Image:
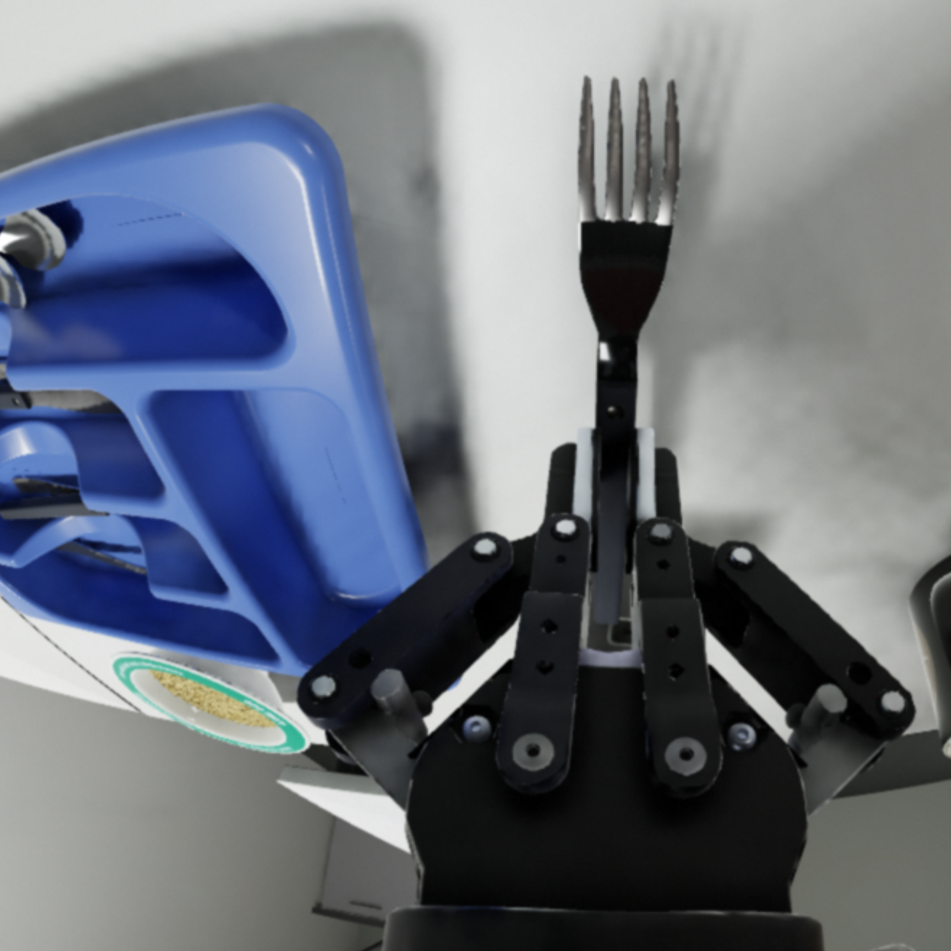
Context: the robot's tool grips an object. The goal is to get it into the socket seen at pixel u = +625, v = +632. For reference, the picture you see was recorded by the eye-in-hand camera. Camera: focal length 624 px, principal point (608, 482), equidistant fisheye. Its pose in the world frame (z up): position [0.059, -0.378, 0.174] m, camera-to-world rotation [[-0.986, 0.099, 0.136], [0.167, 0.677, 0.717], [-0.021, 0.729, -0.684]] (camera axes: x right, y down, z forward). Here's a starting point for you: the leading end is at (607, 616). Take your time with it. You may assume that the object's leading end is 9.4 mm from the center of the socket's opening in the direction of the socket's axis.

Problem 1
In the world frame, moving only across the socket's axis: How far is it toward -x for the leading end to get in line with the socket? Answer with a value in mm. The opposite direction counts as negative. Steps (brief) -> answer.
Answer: Move to the right ≈ 8.0 mm, along [-0.98, 0.19, 0.05]
Move further from the camera ≈ -1.3 mm, along [-0.05, 0.01, -1.00]
x: 8.0 × -0.98 + -1.3 × -0.05 = -7.8 mm
So: 7.8

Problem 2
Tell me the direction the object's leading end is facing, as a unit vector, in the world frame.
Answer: [0.19, 0.98, 0.07]

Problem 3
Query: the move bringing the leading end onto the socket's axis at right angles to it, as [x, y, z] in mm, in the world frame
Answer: [-7.7, 1.5, 1.7]

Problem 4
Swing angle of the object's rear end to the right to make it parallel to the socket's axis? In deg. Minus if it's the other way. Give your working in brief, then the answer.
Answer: Leading end at (607, 616)
50 mm back along its center line: (610, 530)
If it were straight, that would be at (611, 538)
The difference has a component of 1.0 px to the left
At about 3.0 px/mm, that's 1.0 / 3.0 = 0.3 mm
Its rear end leans asin(0.3 / 50) = 0° that way
So: 0

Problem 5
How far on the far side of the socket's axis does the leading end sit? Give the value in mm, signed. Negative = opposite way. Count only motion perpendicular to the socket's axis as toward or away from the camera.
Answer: 1.3

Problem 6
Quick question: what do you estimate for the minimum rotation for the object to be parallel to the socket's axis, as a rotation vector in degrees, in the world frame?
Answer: [-4, 1, 0]

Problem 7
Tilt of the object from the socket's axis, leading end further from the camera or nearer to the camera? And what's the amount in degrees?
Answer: 4° nearer

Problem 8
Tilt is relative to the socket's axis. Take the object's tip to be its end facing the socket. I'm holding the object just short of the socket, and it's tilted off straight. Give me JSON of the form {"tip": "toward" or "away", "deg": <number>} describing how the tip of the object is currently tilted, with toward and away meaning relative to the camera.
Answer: {"tip": "toward", "deg": 4}
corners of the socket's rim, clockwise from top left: (612, 619), (641, 621), (639, 644), (610, 642)
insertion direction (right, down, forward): [-0.03, 0.68, 0.73]
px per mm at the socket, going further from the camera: 2.1
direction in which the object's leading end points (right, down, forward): [-0.03, 0.73, 0.68]
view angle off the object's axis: 35°
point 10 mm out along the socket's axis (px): (627, 619)
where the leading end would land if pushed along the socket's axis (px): (606, 627)
